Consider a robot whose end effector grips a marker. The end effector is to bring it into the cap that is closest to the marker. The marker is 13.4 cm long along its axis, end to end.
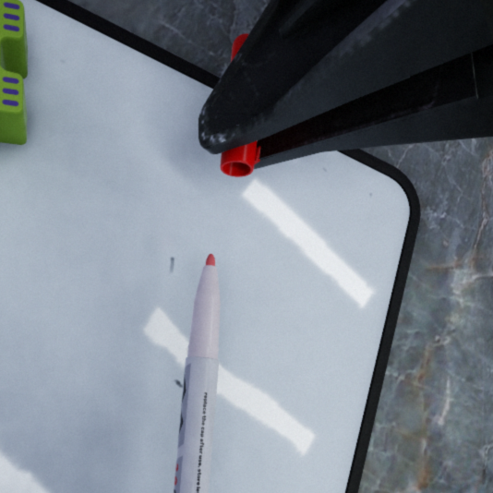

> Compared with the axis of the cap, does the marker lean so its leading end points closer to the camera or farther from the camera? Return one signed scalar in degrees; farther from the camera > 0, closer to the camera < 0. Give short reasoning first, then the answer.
If it were straight, the marker would be seen about 73° from end-on
It's seen about 70° from end-on
Its tail end leans 73 - 70 = 3° closer to the camera, so its leading end points farther from the camera
Answer: 3

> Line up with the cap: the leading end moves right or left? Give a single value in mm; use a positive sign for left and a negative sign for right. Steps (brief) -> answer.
Leading end at (211, 254), cap at (236, 169)
Gap along the axis ≈ 27.8 mm
Pushed straight in, it lands at (220, 168)
Its miss has a component of 15.8 px left
Scale that way ≈ 3.2 px/mm
Offset = 15.8 / 3.2 = 4.9 mm
Answer: -4.9

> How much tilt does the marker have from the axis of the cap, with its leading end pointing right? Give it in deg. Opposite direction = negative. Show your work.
Leading end at (211, 254)
50 mm back along its center line: (197, 417)
If it were straight, that would be at (193, 416)
The difference has a component of 4.7 px right
At about 3.37 px/mm, that's 4.7 / 3.37 = 1.4 mm
Its tail end leans asin(1.4 / 50) = 2° that way, so its leading end points left
Answer: -2
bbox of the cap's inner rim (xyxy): [222, 162, 250, 175]
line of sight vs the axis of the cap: 63°
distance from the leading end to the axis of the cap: 5.0 mm
